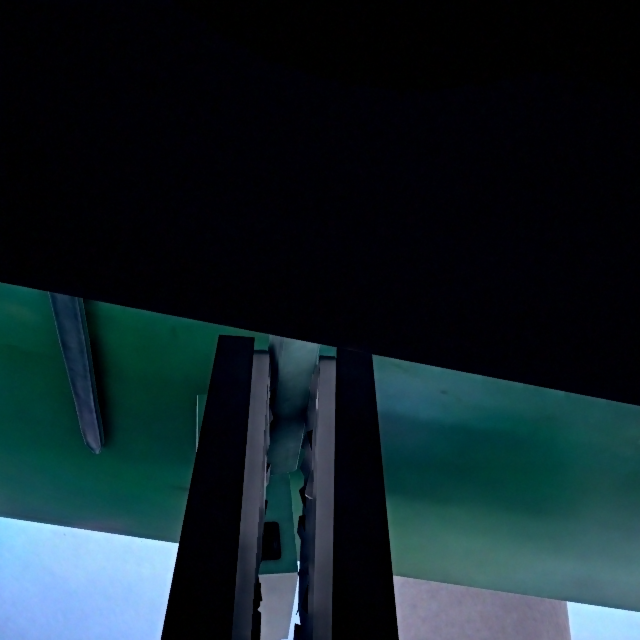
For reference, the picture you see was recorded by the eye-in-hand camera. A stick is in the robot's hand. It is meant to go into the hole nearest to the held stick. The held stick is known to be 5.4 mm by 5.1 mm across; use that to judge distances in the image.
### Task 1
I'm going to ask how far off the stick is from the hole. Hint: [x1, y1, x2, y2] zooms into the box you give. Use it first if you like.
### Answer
[100, 290, 450, 640]
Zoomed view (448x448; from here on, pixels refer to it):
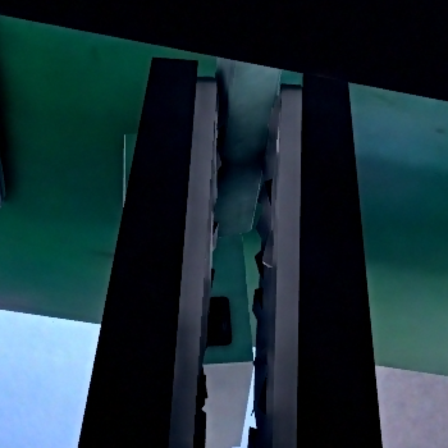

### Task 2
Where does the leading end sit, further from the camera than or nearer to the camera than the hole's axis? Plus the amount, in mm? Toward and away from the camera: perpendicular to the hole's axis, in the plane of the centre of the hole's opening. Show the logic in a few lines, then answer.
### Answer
Leading end at (226, 216), hole at (205, 321)
Gap along the axis ≈ 27.7 mm
Pushed straight in, it lands at (216, 326)
Its miss has a component of 4.1 px nearer to the camera
Scale that way ≈ 6.55 px/mm
Offset = 4.1 / 6.55 = 0.6 mm
Final answer: 0.6 mm nearer

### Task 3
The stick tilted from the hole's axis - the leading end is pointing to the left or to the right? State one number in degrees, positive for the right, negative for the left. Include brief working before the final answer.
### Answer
Leading end at (226, 216)
20 mm back along its center line: (240, 121)
If it were straight, that would be at (236, 109)
The difference has a component of 4.4 px to the right
At about 9.55 px/mm, that's 4.4 / 9.55 = 0.5 mm
Its tail end leans asin(0.5 / 20) = 1° that way, so its leading end points to the left
Final answer: -1

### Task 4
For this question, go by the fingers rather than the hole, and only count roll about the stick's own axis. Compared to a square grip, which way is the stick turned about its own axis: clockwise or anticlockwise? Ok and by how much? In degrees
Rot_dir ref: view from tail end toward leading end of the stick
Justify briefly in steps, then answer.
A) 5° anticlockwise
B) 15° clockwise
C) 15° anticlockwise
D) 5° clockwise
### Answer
Across its leading end, its midline runs from (205, 220) to (247, 212)
Square in the fingers, that would run from (205, 215) to (247, 217)
So it's rolled about 15° anticlockwise
Final answer: C

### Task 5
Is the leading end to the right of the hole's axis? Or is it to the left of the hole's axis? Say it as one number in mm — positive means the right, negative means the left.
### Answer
1.6

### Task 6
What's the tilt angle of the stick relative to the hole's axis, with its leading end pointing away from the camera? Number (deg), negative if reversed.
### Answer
4

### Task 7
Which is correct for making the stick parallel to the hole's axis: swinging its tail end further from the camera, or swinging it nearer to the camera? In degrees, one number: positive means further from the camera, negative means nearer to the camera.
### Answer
4

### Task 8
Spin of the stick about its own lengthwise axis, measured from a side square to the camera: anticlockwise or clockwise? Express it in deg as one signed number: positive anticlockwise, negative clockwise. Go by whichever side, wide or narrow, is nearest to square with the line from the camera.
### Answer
20

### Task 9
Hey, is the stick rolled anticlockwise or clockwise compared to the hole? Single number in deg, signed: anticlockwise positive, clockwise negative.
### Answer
9

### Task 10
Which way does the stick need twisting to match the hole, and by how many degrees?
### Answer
Clockwise, 9°

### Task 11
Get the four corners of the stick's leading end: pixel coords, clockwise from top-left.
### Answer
(201, 200), (241, 193), (252, 232), (210, 240)

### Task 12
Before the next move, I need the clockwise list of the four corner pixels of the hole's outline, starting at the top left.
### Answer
(184, 302), (224, 300), (227, 340), (186, 342)

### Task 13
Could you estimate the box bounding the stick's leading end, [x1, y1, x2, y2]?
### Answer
[201, 193, 252, 240]

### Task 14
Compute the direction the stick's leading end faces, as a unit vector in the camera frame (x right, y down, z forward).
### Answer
[-0.12, 0.64, 0.76]
